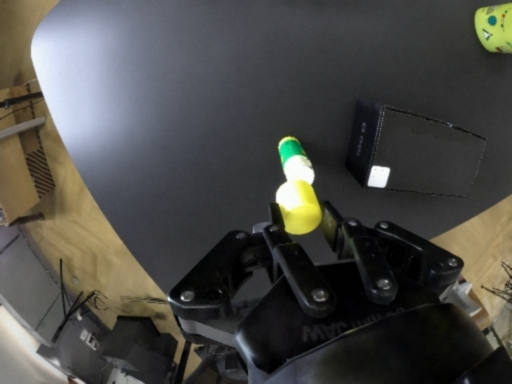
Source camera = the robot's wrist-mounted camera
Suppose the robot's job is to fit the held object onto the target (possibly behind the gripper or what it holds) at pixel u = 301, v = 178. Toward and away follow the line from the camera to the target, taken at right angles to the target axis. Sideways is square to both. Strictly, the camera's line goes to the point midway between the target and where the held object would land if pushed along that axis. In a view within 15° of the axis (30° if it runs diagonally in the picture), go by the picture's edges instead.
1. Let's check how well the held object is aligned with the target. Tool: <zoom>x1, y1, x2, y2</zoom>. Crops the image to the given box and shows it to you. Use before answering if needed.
<zoom>250, 140, 350, 240</zoom>
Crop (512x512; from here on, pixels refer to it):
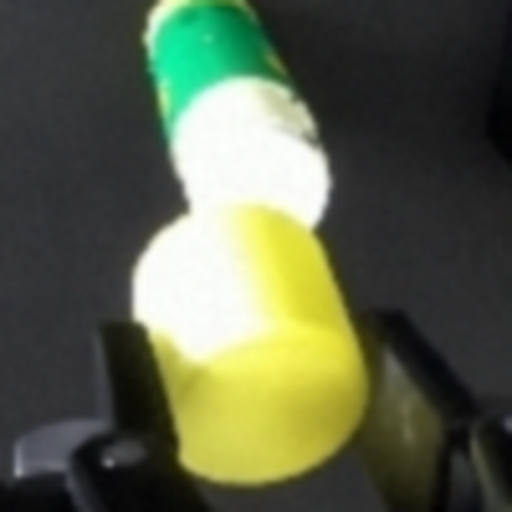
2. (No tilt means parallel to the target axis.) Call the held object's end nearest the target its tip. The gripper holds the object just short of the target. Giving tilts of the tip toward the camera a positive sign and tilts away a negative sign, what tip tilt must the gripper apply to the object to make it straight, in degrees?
-10°
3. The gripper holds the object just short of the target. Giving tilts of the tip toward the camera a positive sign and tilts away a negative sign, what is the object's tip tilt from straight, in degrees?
+10°
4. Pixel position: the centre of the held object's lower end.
(230, 285)
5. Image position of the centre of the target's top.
(262, 195)
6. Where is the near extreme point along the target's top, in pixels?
(243, 134)
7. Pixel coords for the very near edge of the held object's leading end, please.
(205, 207)
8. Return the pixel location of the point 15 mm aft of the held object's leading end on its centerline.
(247, 346)
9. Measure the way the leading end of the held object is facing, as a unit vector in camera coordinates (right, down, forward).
[-0.03, -0.59, 0.81]
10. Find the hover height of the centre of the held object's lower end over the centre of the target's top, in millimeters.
35.5
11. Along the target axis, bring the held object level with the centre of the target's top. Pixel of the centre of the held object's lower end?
(208, 196)
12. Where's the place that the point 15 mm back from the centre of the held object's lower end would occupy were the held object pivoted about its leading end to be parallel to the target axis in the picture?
(242, 332)
